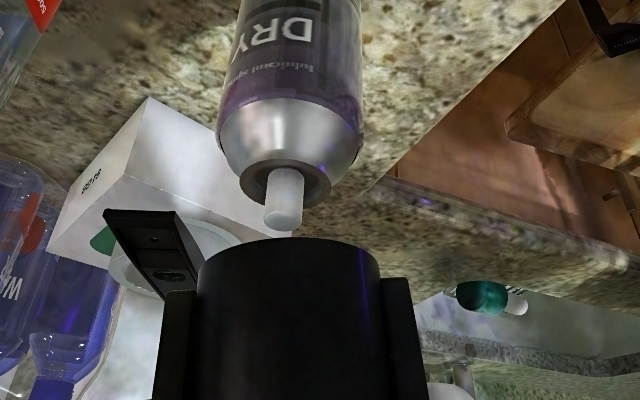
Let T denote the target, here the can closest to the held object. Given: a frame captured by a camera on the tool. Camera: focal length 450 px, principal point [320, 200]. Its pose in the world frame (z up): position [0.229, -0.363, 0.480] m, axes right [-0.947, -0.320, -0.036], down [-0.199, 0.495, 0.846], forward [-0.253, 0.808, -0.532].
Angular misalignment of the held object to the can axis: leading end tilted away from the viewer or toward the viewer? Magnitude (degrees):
0°
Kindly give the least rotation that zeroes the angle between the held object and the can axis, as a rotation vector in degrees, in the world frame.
[-1, 5, 0]
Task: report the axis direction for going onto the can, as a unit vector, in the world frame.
[0.00, 0.00, -1.00]
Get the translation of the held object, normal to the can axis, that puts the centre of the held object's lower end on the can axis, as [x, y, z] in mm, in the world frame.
[3.6, 1.1, 0.0]
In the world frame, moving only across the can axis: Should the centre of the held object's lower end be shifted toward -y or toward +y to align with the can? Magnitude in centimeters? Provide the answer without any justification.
+y, 0.1 cm
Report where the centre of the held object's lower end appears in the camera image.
[290, 276]
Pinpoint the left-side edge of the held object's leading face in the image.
[199, 278]
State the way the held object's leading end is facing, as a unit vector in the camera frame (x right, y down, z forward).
[-0.06, -0.85, 0.52]
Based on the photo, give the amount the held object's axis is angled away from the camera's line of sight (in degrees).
68°
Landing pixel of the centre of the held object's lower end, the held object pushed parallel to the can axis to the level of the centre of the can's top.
[294, 224]
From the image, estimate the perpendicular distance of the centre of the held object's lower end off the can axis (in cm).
0.4 cm
